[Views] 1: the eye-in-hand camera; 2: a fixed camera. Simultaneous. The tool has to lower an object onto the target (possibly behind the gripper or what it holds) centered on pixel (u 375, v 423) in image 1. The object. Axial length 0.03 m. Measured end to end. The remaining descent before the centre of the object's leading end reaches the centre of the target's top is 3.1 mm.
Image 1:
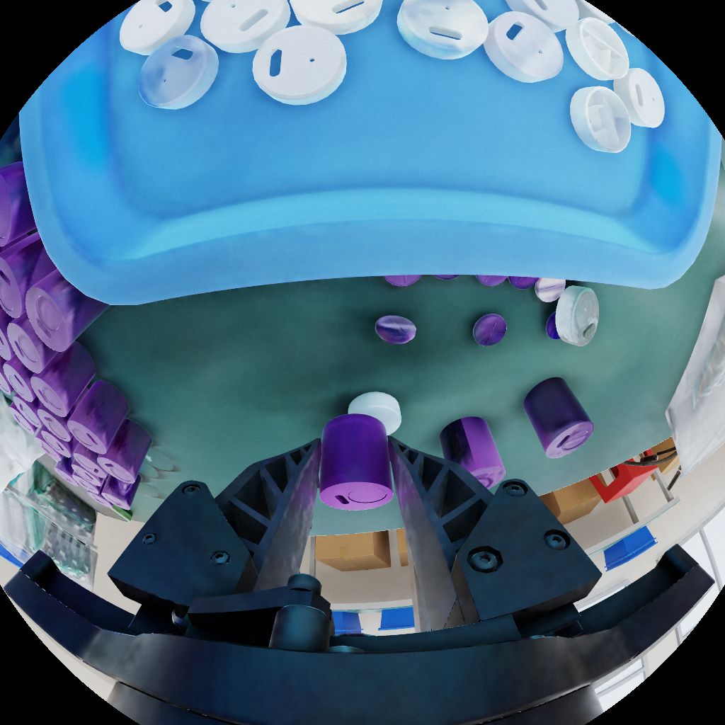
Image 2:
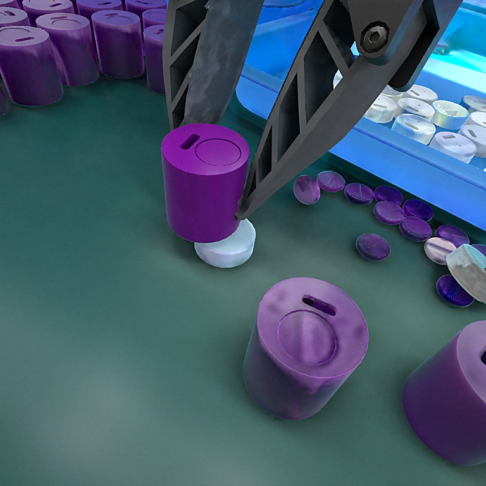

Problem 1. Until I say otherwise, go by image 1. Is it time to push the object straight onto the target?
Not yet. Move the object 9 mm to the right and 2 mm toward the viewer. Then guide it straight on.
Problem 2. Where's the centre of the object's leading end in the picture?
[354, 433]
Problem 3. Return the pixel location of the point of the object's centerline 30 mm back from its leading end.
[356, 497]
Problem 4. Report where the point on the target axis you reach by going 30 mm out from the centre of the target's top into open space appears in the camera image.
[380, 485]
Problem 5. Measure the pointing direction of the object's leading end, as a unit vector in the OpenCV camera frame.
[-0.04, -0.65, 0.76]
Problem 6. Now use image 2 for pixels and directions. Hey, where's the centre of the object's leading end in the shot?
[204, 215]
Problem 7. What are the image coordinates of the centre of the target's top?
[225, 231]
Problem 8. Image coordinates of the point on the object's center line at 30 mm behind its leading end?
[206, 147]
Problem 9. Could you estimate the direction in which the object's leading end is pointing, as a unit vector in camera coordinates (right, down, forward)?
[-0.10, 0.65, 0.75]
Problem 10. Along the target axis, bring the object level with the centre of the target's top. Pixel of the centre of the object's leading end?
[203, 221]
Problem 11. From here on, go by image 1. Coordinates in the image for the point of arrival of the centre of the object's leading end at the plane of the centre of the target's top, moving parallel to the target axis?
[354, 427]
